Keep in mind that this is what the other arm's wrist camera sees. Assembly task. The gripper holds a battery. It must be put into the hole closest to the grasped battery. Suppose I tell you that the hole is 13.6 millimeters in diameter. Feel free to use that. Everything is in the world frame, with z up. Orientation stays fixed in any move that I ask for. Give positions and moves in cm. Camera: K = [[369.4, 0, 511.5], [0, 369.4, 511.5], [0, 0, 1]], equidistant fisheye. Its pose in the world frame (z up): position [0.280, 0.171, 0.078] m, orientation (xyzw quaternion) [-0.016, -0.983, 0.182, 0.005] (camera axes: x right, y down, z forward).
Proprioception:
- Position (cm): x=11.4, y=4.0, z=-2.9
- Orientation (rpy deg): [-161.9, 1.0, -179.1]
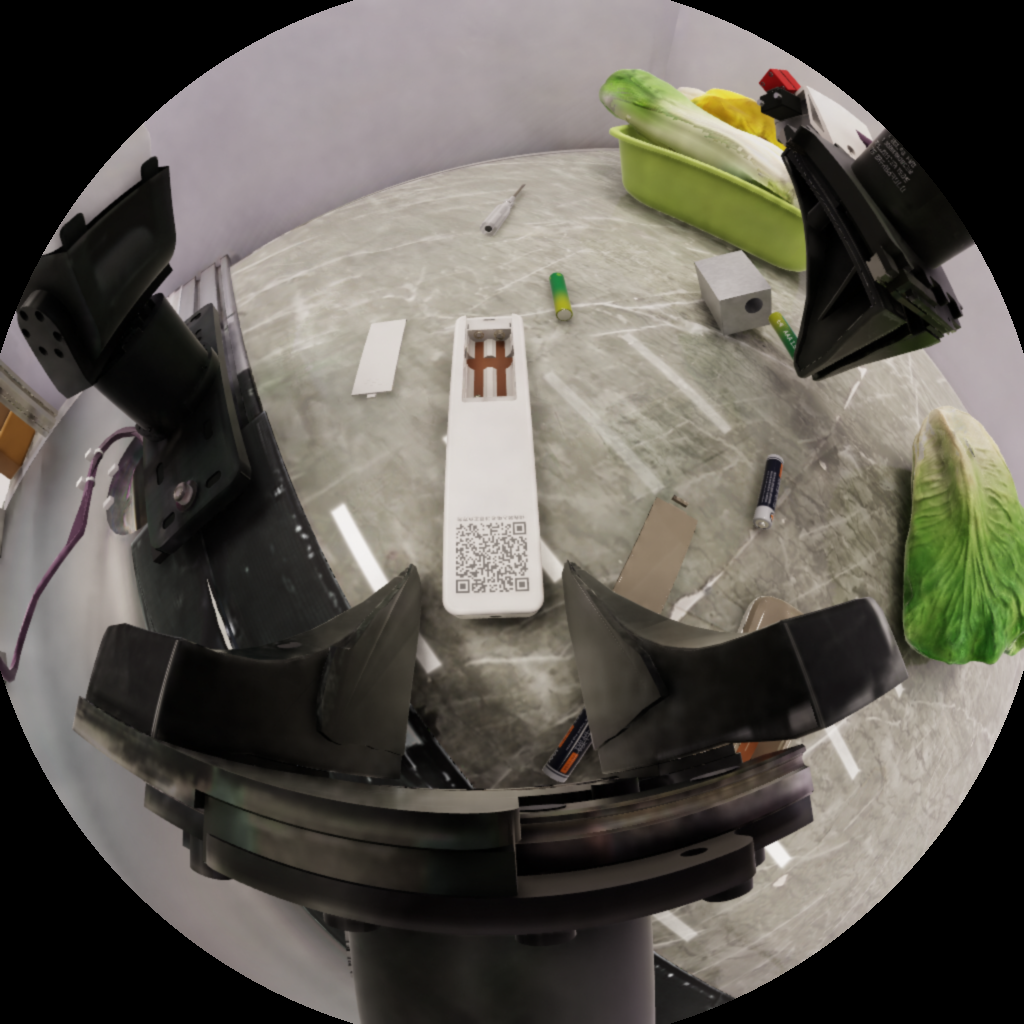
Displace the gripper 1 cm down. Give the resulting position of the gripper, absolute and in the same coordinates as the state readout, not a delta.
x=11.4, y=4.0, z=-3.9
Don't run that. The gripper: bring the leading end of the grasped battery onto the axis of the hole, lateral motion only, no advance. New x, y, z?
x=11.7, y=4.0, z=-3.6
